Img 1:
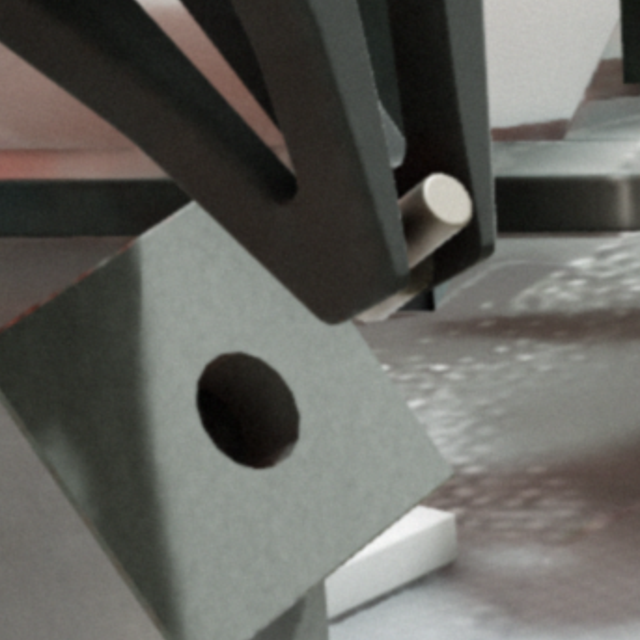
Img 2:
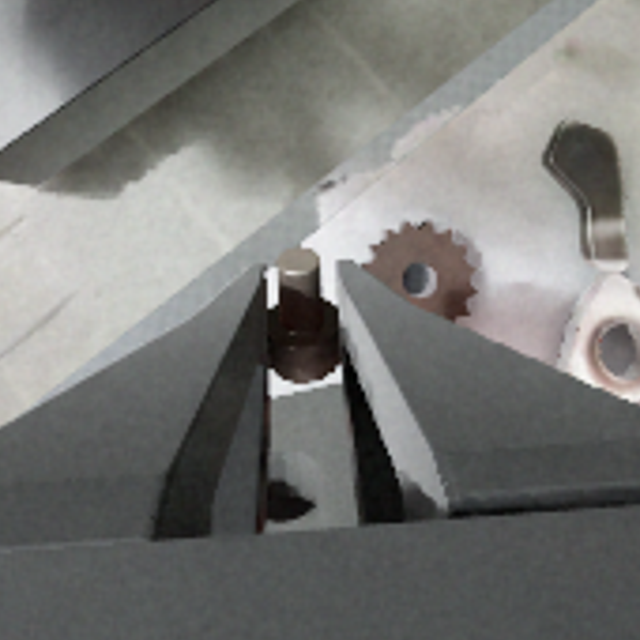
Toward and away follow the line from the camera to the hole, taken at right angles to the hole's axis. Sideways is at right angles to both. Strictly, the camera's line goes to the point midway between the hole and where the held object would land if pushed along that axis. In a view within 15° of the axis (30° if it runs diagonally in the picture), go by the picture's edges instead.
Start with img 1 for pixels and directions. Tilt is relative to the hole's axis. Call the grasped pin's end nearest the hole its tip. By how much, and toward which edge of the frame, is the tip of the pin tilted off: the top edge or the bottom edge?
4.5° toward the bottom edge
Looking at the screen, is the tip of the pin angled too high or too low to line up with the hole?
Too low
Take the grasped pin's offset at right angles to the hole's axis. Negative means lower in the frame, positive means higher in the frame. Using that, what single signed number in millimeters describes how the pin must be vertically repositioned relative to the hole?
-7.5 mm
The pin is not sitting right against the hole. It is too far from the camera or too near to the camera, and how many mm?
Too near to the camera, by 4.8 mm.
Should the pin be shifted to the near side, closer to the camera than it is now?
No
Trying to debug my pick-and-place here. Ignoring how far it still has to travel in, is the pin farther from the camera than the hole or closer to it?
Closer
